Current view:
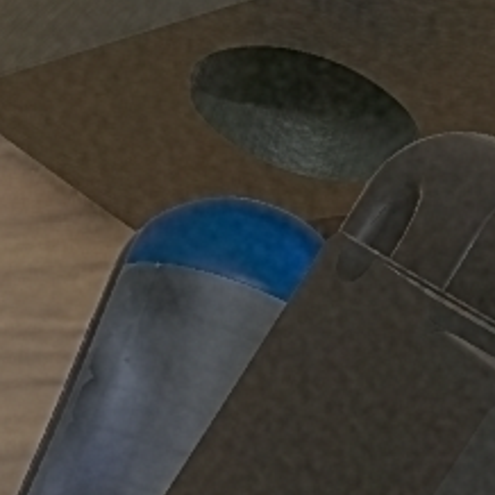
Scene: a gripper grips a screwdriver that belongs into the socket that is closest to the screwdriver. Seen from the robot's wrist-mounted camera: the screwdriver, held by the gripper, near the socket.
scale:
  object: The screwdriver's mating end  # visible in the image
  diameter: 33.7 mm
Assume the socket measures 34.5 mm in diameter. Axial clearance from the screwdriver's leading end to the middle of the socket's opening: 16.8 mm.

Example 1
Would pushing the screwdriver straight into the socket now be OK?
Yes. It's lined up and straight, so push it straight in.
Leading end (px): (267, 220)
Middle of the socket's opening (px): (302, 118)
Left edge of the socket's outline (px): (188, 79)
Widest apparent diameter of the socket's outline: 238 px
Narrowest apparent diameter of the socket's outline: 119 px
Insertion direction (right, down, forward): [0.29, -0.82, 0.50]
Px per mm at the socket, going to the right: 6.9
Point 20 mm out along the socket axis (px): (261, 240)
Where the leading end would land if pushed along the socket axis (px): (301, 119)
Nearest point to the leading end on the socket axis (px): (268, 219)
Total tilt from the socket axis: 1 degree
